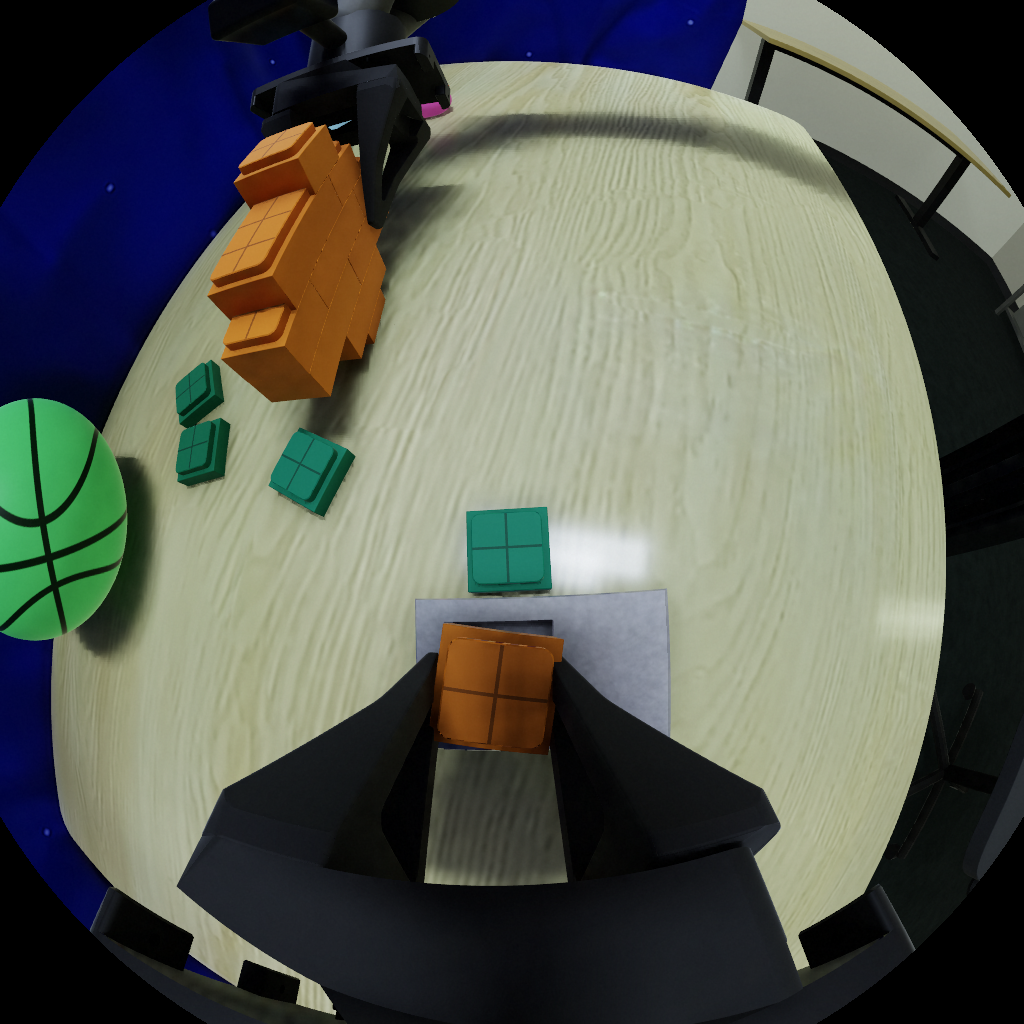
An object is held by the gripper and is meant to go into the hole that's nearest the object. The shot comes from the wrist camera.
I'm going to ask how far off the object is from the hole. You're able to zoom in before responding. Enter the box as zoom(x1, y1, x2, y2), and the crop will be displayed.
zoom(390, 590, 580, 780)
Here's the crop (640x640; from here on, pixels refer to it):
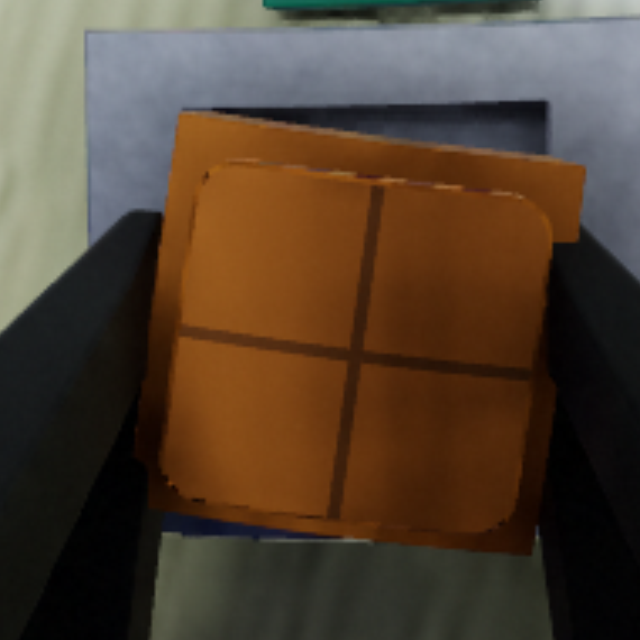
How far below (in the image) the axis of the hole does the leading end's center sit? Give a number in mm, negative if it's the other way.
0.5
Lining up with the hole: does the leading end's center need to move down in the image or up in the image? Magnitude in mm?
Up, 0.5 mm
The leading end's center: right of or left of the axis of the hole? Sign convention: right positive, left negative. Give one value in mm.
-0.4
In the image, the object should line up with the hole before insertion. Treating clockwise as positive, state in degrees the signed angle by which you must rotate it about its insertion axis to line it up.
-9.1°
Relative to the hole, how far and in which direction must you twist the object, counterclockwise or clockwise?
Twist it 9.1° counterclockwise.
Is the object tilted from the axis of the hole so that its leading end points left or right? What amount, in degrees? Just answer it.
Left, 6.1°
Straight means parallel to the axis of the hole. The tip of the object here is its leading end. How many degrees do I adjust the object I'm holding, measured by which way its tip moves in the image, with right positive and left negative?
6.1°
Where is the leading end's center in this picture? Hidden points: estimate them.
x=355, y=307
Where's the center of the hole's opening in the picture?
x=368, y=289
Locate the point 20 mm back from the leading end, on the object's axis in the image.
x=355, y=346
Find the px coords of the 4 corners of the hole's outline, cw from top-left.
x=180, y=107, x=550, y=99, x=559, y=461, x=192, y=461
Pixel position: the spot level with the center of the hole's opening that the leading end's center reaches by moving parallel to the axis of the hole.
x=364, y=294
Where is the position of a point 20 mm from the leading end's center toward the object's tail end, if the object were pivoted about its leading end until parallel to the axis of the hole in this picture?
x=327, y=353
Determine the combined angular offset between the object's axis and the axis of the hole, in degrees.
6.3°
